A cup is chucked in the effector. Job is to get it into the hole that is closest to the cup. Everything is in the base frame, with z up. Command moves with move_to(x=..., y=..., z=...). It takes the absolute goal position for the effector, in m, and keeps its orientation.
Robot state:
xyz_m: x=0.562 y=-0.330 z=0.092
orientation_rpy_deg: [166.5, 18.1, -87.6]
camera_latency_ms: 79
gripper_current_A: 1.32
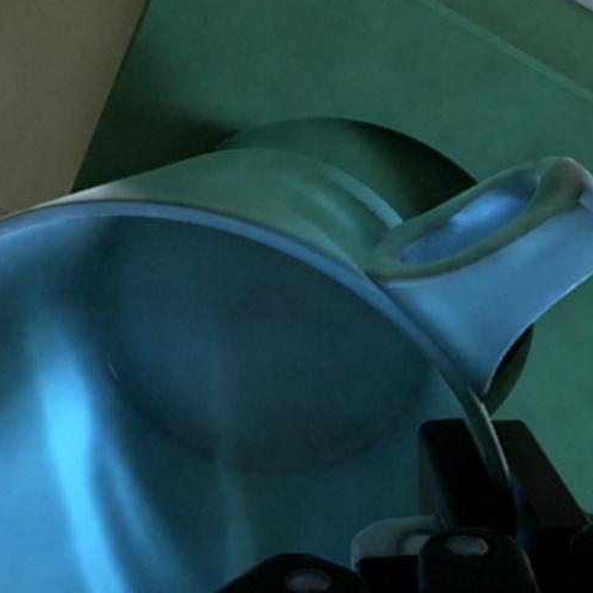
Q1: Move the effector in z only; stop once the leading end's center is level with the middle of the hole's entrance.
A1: move_to(x=0.562, y=-0.330, z=0.080)
